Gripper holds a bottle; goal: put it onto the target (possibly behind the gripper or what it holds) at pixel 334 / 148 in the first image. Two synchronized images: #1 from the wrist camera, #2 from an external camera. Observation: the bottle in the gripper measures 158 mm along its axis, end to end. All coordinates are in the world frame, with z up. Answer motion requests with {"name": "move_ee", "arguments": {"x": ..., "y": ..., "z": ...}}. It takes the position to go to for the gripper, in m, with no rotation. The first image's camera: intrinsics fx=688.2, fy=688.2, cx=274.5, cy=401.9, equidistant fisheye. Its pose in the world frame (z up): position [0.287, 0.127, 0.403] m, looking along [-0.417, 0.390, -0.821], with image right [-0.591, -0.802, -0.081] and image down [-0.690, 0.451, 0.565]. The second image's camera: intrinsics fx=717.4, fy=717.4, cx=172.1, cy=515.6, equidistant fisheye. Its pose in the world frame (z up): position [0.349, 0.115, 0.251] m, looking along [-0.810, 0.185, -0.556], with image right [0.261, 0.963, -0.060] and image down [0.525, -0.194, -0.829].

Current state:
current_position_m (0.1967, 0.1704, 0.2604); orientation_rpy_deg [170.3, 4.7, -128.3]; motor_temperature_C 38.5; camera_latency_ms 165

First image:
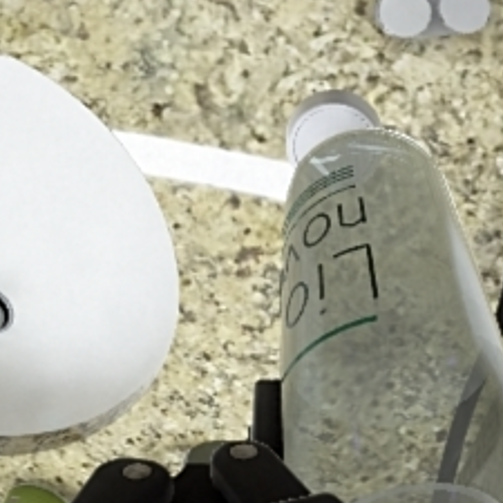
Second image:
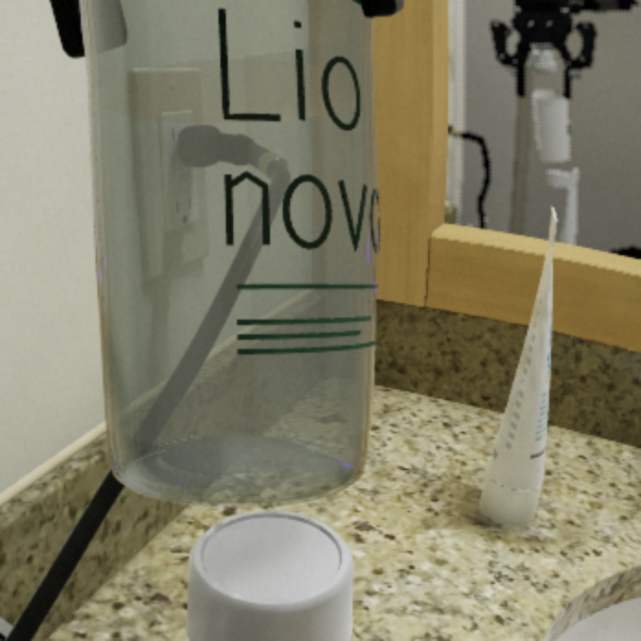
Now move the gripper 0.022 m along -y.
{"name": "move_ee", "arguments": {"x": 0.1967, "y": 0.1484, "z": 0.2604}}
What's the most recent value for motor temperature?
38.5 C
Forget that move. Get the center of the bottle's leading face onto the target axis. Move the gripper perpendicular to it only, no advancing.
{"name": "move_ee", "arguments": {"x": 0.2152, "y": 0.1709, "z": 0.2604}}
